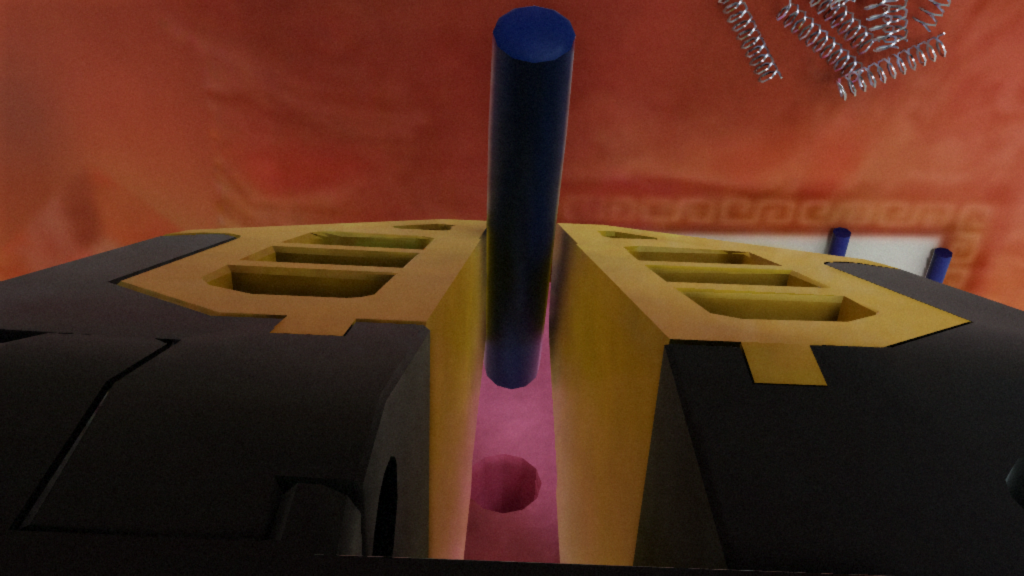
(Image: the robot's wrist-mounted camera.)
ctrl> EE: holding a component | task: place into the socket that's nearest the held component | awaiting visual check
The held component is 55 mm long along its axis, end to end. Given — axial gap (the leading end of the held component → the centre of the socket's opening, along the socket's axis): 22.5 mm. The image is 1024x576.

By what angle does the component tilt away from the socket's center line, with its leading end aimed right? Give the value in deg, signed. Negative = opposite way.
-1

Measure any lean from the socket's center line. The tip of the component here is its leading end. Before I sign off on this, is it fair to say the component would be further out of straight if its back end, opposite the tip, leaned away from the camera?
No

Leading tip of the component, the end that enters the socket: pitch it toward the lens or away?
Toward the lens

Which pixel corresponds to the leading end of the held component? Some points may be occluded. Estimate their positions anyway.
(511, 366)

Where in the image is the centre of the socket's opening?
(503, 482)

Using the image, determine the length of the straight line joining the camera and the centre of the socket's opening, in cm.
14.1 cm

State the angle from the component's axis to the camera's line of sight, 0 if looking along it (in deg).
29 degrees

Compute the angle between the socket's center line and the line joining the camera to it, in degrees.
40 degrees

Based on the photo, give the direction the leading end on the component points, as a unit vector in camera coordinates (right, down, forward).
[-0.03, 0.55, 0.83]

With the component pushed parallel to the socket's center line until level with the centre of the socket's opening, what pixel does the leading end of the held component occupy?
(506, 484)

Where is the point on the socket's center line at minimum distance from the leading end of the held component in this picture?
(508, 364)

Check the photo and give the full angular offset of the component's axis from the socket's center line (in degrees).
18 degrees

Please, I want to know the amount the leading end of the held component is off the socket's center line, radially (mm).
0.5 mm
